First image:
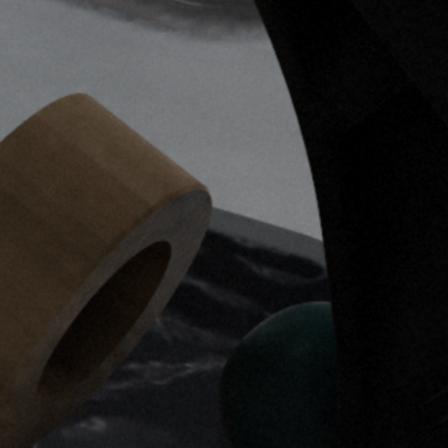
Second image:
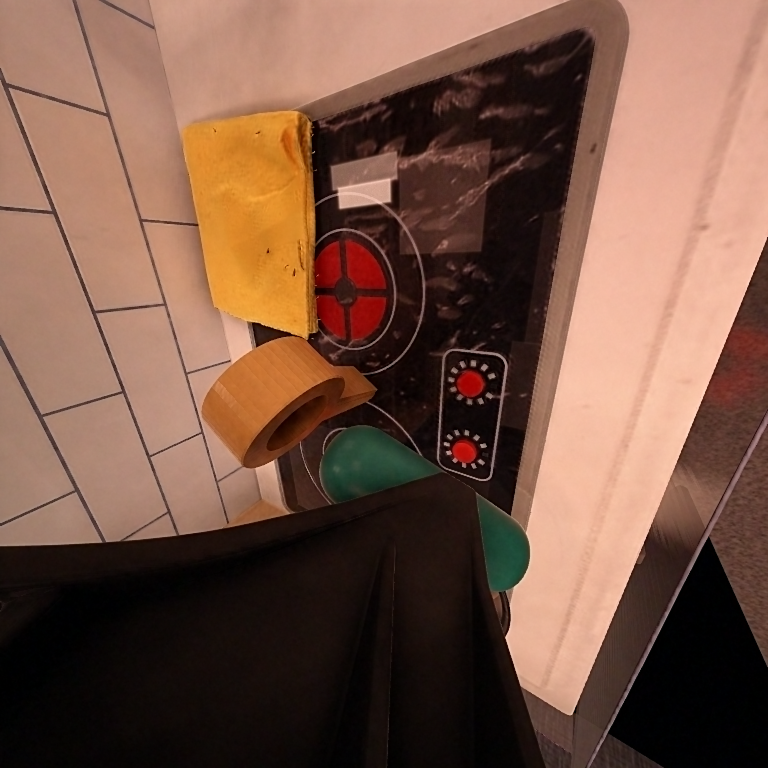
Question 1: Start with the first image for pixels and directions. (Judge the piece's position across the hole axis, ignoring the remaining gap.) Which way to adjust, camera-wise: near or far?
Near.

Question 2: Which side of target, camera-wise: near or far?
Far.

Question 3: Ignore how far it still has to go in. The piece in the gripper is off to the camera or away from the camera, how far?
Away from the camera, 4.6 mm.

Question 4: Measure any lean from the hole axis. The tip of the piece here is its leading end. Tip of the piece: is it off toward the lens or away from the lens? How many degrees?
Toward the lens, 11°

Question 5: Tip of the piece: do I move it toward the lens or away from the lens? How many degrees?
Away from the lens, 11°

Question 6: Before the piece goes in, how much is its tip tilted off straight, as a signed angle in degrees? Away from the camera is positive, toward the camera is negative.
-11°

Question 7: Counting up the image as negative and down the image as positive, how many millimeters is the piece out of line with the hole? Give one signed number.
-12.2 mm

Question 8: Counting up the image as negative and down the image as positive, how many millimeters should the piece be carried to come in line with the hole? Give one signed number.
+12.2 mm

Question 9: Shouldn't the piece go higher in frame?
No

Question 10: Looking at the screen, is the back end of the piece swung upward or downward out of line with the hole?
downward

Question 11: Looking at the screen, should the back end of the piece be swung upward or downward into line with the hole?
upward

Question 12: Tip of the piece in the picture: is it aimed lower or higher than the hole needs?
higher
